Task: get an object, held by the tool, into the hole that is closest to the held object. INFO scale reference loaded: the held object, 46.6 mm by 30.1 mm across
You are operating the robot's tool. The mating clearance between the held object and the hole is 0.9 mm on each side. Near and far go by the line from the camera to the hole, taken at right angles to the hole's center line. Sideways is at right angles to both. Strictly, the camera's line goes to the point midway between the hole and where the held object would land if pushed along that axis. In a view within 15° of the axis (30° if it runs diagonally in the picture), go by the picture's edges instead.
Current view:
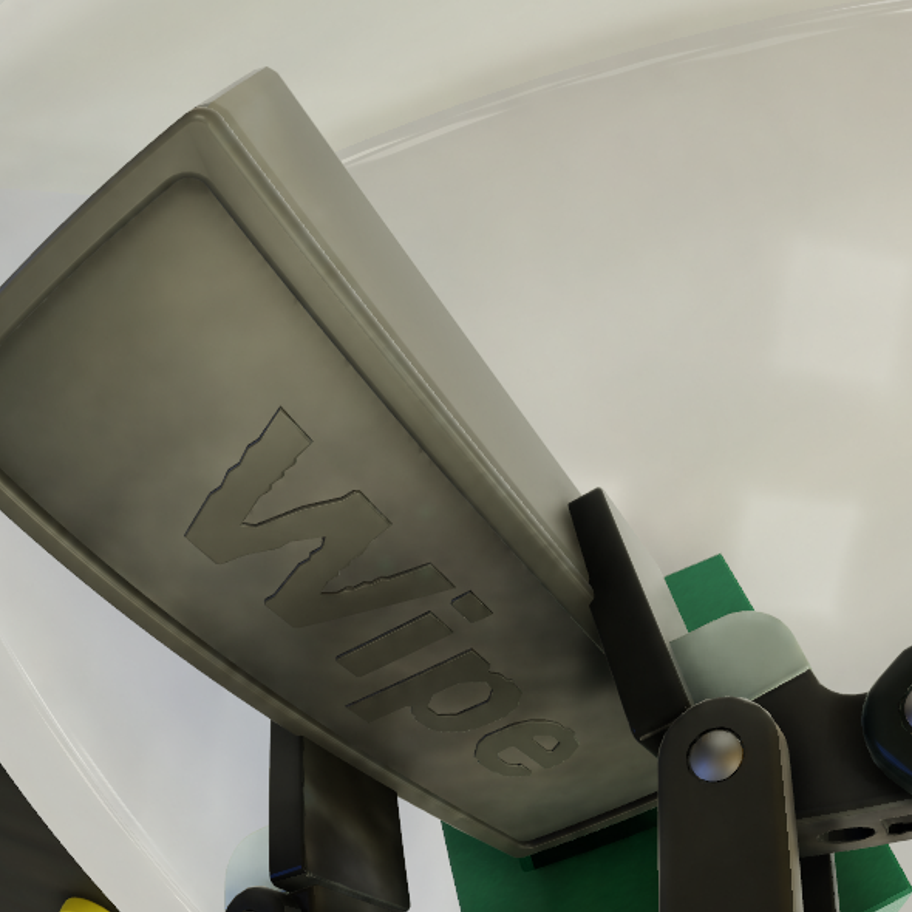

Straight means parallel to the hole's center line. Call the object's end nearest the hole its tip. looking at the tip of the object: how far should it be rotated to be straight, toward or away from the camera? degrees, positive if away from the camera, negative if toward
+5.2°
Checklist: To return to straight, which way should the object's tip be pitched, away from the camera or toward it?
The tip should be pitched 5.2° away from the camera.
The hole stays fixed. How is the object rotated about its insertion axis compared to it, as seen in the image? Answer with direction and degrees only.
clockwise 4.4 degrees
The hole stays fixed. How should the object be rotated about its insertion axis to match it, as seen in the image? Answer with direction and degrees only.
counterclockwise 4.4 degrees
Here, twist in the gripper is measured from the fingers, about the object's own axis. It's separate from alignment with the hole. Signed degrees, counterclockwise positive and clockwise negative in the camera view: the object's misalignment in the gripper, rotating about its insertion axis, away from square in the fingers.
-2.0°
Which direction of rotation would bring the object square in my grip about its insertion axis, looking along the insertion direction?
Counterclockwise
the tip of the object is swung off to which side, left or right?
right
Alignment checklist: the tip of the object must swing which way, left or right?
left
